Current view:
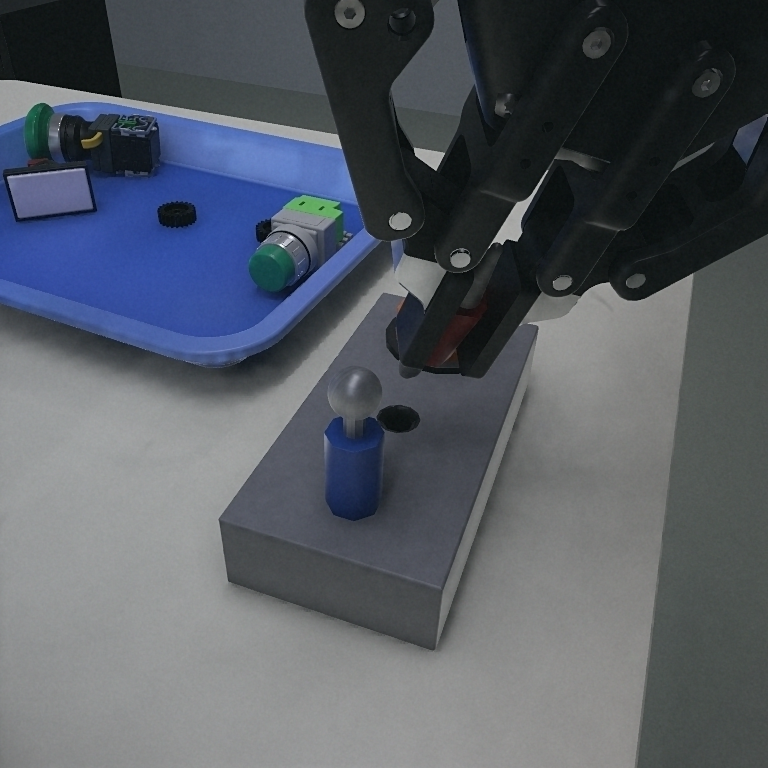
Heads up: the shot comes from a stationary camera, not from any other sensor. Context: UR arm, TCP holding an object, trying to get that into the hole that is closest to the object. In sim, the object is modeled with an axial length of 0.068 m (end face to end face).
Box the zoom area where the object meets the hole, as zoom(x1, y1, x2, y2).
zoom(350, 330, 450, 430)
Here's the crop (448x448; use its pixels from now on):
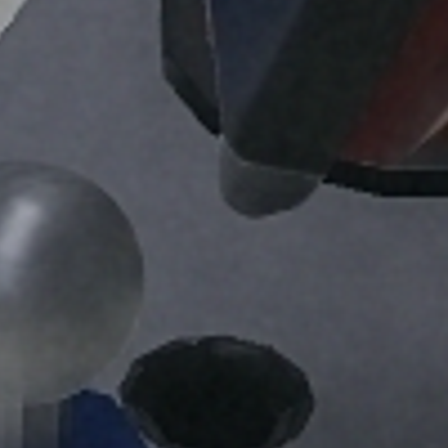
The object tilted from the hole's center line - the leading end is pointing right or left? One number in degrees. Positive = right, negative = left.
-19
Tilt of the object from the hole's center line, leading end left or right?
Left
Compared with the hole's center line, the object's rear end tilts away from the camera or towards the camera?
Towards
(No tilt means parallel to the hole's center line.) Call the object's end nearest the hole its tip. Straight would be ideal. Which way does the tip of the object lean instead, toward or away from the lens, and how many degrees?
Away from the lens, 21°
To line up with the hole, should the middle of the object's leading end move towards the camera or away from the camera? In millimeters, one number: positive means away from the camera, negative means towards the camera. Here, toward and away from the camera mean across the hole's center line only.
-1.1
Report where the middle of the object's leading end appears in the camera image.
[247, 190]
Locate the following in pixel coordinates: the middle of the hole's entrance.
[216, 397]
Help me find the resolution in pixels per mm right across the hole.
12.8
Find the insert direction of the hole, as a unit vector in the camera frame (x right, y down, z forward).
[-0.03, 0.79, 0.61]
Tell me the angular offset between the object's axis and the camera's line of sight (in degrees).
38
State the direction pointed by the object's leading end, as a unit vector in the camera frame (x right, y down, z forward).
[-0.34, 0.48, 0.81]
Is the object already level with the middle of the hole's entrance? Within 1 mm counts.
No
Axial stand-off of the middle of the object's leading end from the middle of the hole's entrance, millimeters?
19.3 mm
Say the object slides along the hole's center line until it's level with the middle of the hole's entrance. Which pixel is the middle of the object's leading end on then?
[235, 388]
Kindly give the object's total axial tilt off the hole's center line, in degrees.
28
